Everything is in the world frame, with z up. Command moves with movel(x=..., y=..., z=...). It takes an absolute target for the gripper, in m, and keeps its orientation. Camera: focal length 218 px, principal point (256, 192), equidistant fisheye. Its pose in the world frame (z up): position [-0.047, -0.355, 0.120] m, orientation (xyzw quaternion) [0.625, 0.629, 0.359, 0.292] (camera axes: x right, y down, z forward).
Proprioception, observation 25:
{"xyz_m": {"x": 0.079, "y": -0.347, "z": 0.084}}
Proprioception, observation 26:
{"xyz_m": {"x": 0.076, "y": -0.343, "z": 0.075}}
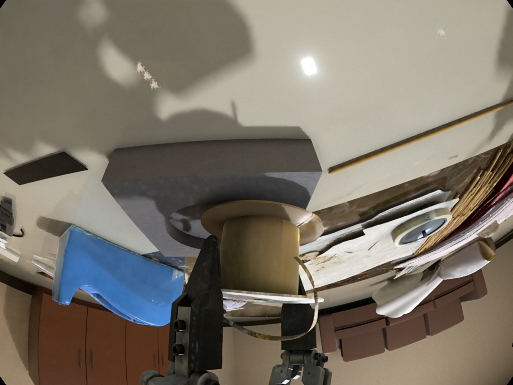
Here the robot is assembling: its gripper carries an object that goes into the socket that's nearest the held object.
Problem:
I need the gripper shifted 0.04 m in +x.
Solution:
movel(x=0.116, y=-0.343, z=0.075)
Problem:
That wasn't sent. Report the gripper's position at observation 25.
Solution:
{"x": 0.079, "y": -0.347, "z": 0.084}
